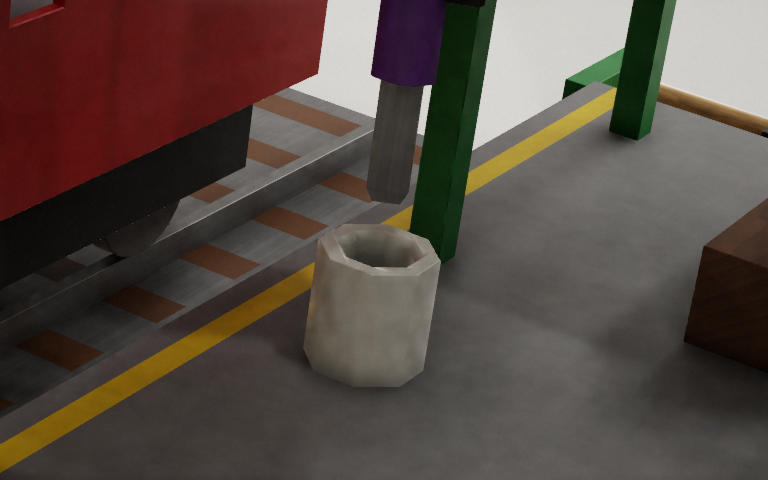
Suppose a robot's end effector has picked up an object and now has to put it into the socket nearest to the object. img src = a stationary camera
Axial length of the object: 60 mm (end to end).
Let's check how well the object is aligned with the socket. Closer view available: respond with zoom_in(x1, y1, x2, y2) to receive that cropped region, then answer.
zoom_in(270, 70, 540, 340)
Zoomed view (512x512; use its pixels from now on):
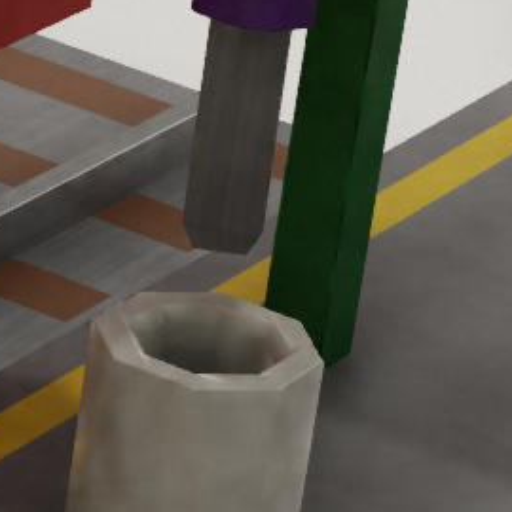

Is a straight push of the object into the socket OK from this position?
No. Tilt the object's back end 5 degrees towards the camera, pivoting on its lower end. Then slide it straight in.
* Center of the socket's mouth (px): (208, 338)
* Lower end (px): (220, 244)
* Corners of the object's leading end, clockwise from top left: (188, 229), (255, 238), (252, 260), (184, 250)
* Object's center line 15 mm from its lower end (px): (240, 100)
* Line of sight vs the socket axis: 65 degrees
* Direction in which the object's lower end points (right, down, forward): [-0.13, 0.93, 0.33]

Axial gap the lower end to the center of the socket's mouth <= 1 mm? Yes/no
No
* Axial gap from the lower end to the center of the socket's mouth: 10.7 mm
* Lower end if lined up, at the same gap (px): (222, 242)
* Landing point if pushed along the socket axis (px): (205, 341)
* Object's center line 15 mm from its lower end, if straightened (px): (241, 105)
